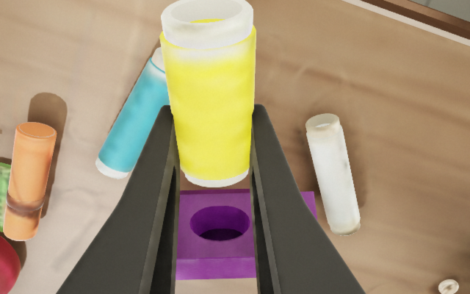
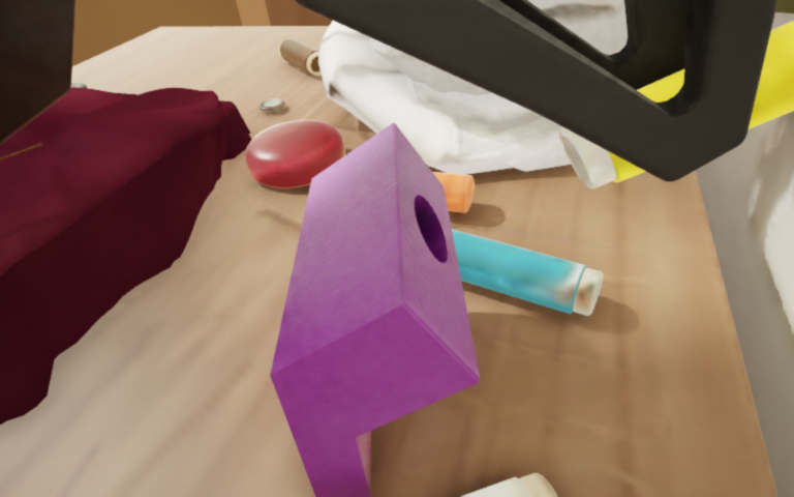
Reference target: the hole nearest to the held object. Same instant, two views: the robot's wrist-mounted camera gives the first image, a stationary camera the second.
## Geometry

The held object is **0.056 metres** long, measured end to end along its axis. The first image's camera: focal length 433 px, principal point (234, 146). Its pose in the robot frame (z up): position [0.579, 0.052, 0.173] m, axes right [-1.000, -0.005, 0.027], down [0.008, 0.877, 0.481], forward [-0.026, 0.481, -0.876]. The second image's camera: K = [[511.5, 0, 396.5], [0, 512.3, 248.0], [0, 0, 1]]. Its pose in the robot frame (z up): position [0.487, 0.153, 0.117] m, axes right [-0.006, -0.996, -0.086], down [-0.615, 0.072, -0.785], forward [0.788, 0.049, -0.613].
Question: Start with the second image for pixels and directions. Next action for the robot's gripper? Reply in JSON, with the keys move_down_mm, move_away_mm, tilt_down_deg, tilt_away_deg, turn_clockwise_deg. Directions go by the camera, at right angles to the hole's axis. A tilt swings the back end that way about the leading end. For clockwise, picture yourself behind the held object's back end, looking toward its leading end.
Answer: {"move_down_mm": -2.7, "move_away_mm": -1.6, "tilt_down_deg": -7, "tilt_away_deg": -5, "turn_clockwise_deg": 0}
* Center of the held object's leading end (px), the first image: (216, 173)
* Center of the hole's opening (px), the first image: (219, 223)
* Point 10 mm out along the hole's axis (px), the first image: (219, 212)
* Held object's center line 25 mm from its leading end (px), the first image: (212, 115)
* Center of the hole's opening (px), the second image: (430, 226)
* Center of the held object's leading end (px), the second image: (572, 159)
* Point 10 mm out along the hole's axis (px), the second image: (469, 204)
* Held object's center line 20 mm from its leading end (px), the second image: (672, 116)
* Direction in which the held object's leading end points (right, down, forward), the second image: [-0.89, 0.38, 0.25]
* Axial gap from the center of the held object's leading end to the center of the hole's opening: 33 mm
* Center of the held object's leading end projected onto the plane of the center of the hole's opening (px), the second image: (438, 236)
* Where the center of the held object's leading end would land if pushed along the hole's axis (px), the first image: (220, 214)

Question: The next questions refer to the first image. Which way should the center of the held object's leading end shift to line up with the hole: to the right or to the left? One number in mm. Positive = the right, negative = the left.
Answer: 0
